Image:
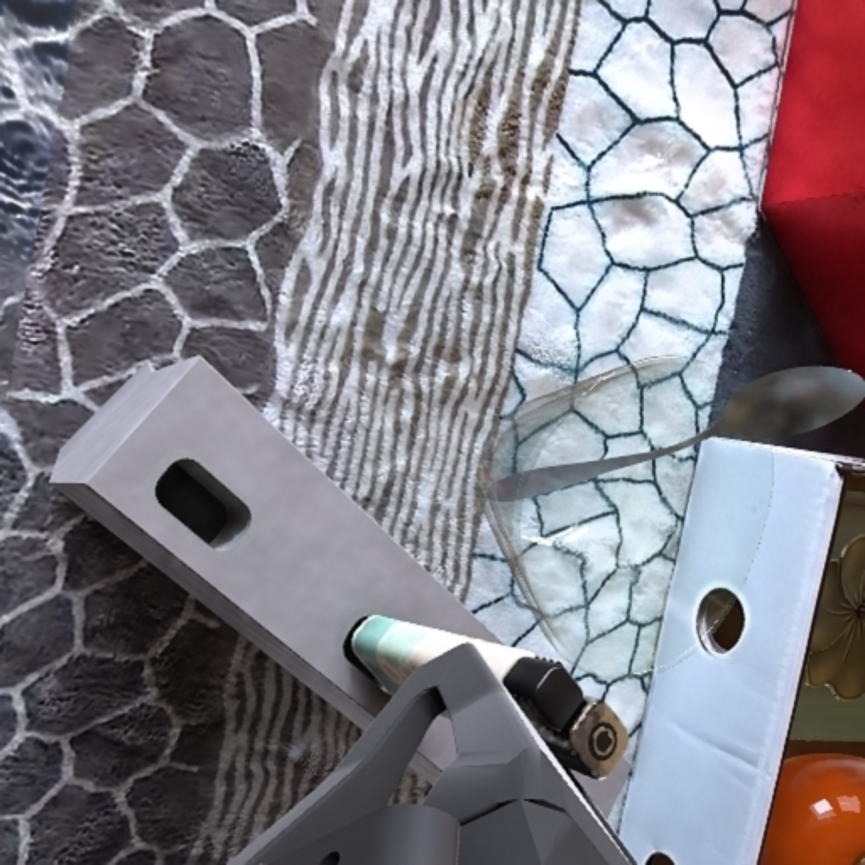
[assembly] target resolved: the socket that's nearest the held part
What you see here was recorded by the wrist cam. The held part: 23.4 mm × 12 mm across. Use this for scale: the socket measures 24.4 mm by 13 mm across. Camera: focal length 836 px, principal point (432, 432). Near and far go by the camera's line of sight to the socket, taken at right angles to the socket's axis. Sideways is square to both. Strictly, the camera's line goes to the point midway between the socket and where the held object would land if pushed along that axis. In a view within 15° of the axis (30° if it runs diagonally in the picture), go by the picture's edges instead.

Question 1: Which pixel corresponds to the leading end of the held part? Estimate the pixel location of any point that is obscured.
(386, 656)
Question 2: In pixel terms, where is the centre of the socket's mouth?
(381, 656)
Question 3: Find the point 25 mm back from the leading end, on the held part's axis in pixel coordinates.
(433, 671)
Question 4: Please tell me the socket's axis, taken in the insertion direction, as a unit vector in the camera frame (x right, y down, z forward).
[-0.57, 0.04, 0.82]
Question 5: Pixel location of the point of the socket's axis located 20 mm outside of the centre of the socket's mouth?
(424, 670)
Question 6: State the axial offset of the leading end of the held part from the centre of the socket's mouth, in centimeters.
0.18
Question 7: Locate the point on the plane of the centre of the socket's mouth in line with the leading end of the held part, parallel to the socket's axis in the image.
(383, 655)
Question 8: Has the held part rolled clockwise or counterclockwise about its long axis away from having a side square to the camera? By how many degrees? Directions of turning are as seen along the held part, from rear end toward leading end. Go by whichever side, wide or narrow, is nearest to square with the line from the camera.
27° clockwise
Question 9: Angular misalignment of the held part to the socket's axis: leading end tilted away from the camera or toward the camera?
Away
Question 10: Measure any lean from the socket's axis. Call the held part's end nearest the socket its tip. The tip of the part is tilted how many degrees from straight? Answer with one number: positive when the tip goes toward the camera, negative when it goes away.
-6°
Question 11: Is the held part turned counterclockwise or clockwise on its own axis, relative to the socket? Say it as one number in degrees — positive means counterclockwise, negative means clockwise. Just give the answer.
-9
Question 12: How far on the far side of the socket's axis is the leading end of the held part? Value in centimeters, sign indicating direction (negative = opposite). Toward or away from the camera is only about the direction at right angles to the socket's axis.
0.04
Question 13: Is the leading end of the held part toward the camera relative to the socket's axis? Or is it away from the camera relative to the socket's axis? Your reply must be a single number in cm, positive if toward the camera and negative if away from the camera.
-0.04
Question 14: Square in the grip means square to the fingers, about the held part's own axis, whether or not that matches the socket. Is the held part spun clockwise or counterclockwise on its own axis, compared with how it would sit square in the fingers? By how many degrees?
2° counterclockwise
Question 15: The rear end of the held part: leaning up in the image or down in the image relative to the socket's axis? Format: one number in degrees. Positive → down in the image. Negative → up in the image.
0
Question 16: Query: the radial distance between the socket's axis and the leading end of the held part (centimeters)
0.05
